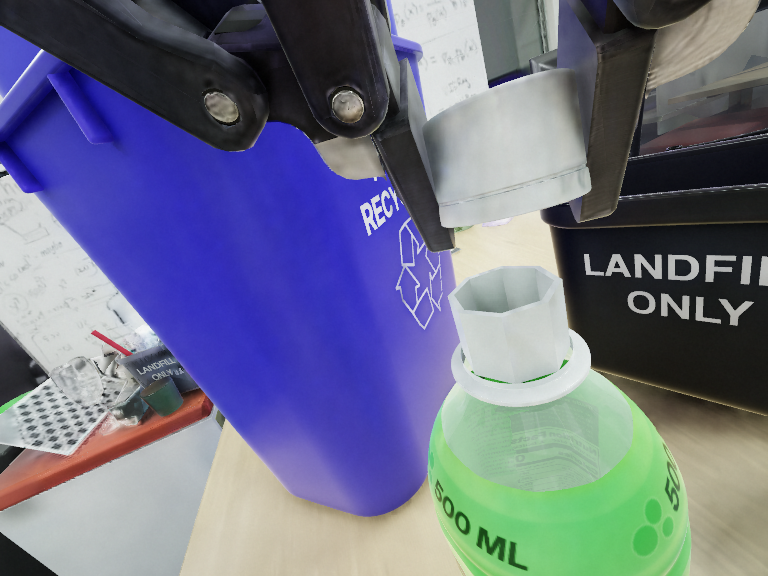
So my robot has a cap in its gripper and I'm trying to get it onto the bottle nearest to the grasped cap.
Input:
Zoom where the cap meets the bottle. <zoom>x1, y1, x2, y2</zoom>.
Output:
<zoom>420, 20, 730, 330</zoom>
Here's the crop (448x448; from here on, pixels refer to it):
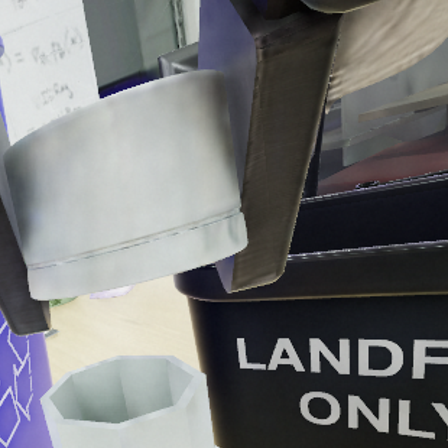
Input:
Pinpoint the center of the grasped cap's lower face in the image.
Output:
(131, 272)
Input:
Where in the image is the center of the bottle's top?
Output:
(117, 387)
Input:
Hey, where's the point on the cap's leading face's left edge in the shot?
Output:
(32, 296)
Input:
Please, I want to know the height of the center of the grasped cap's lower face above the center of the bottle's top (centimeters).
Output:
1.64 cm
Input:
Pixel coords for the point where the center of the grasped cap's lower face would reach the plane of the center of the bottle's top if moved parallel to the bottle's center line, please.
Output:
(148, 370)
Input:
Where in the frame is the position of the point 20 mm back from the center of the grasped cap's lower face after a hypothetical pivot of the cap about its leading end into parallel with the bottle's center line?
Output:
(105, 125)
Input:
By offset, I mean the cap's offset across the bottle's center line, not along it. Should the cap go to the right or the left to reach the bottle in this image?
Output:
The left
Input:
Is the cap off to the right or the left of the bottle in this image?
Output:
The right
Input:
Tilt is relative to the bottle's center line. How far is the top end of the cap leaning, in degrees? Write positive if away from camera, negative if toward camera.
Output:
+8°
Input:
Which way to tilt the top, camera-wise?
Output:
Toward the camera.
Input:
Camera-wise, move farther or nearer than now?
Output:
Nearer
